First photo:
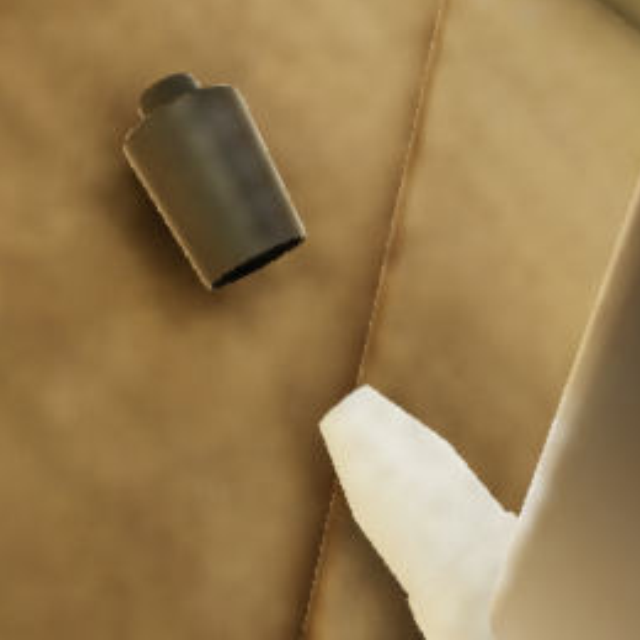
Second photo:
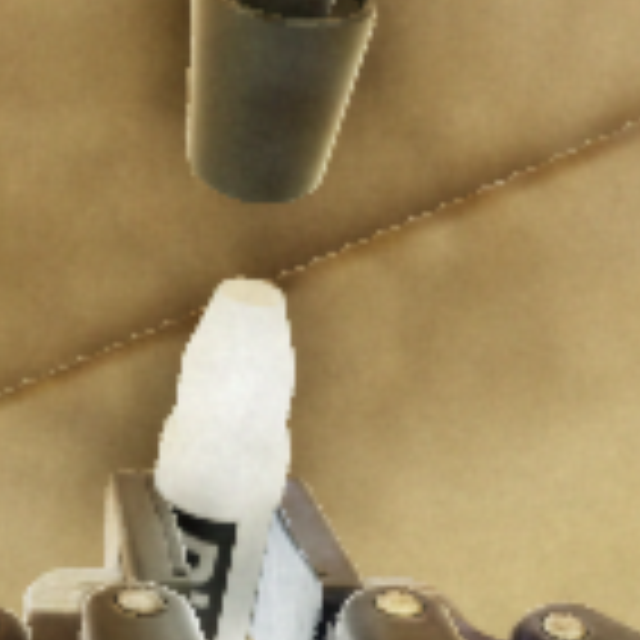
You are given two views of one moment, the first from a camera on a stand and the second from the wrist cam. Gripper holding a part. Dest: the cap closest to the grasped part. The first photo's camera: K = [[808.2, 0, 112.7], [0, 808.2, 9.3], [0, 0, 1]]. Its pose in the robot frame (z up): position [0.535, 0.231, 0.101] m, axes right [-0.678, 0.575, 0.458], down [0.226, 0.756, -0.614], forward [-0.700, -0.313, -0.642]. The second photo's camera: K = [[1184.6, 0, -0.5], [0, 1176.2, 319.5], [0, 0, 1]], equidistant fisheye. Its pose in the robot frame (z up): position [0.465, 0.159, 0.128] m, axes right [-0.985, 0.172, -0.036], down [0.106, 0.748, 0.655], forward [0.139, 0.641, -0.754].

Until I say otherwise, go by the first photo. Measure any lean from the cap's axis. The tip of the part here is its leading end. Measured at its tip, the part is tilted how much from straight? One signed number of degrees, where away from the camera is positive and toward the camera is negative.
+11°
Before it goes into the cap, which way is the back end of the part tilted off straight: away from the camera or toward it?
The back end is tilted 11° toward the camera.
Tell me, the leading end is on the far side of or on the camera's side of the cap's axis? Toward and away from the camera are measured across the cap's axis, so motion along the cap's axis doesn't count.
Far side
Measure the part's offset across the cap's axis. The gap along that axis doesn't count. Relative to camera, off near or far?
Far
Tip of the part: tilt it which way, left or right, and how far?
10° to the right
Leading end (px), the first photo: [343, 405]
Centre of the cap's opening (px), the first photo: [256, 261]
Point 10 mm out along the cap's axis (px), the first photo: [295, 332]
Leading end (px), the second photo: [250, 292]
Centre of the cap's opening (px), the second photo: [254, 163]
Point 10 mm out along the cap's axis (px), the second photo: [241, 234]
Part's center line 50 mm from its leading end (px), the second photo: [197, 605]
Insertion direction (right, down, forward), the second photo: [0.03, -0.75, -0.66]
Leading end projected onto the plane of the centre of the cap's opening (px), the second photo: [278, 157]
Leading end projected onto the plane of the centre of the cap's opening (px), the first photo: [264, 260]
